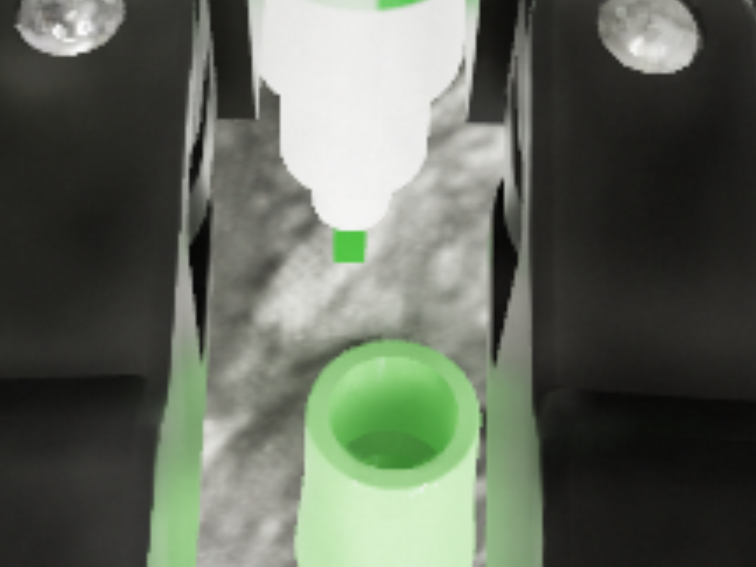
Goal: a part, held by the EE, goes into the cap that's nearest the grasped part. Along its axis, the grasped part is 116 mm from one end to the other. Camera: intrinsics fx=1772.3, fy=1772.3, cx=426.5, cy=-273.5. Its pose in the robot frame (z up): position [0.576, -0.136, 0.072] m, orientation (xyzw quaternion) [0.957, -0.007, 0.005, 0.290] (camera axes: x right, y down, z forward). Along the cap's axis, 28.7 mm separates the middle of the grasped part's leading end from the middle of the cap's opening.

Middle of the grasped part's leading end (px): (349,250)
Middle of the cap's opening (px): (393,411)
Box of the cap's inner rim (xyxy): [328, 356, 458, 470]
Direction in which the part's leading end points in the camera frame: [-0.05, 0.84, 0.54]
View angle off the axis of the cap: 36°
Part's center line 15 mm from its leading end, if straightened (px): (354,127)
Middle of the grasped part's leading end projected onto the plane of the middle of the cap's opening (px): (341,453)
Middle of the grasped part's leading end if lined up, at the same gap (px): (406,209)

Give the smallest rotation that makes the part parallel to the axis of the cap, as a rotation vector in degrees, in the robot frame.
[0, 0, 0]

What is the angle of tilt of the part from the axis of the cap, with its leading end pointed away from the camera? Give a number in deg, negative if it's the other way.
0

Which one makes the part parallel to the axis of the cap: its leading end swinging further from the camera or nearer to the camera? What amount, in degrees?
0°

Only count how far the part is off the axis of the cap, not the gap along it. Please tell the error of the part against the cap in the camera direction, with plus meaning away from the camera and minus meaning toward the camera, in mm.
-4.9 mm

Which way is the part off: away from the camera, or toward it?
toward

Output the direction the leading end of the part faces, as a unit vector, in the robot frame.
[-0.06, -1.00, 0.01]

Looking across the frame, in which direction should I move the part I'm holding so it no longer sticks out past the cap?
To the right.

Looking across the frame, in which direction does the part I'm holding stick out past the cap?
To the left.

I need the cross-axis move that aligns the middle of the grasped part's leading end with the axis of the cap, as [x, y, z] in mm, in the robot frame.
[5.0, -0.4, -4.7]

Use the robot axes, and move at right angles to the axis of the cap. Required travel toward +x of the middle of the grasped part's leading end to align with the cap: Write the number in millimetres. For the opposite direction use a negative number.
5.0
